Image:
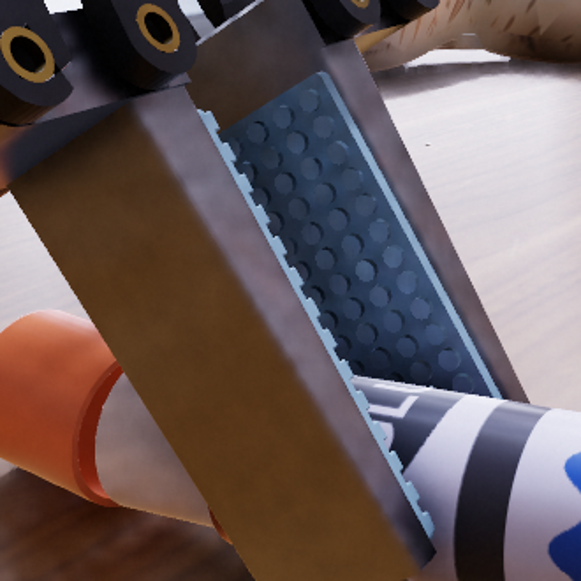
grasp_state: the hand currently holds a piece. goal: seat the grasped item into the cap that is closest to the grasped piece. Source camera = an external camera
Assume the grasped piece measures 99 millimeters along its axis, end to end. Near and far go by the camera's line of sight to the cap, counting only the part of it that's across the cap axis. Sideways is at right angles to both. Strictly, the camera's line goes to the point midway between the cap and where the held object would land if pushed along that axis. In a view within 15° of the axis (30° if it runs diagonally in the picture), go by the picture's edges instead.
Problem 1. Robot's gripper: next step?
Tilt the piece's rear end 9 degrees down in the image and 4 degrees towards the camera, pivoting on its leading end. Move the piece 4.5 mm away from the camera. Then slide it straight in.

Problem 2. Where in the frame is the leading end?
(145, 430)

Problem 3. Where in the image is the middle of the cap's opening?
(137, 425)

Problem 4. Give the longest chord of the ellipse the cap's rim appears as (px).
154

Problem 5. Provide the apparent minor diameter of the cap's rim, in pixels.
99

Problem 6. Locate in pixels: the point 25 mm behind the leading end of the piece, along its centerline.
(288, 459)

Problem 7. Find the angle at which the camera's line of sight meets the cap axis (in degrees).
49

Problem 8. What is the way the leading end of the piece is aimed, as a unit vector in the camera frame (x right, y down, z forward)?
[-0.91, -0.10, 0.41]

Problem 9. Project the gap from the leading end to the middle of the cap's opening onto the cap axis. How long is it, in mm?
5.8 mm

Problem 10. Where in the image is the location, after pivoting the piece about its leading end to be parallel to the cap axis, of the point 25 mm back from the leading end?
(273, 482)

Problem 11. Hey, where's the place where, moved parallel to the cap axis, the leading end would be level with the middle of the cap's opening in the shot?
(118, 419)

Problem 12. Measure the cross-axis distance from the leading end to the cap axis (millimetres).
4.5
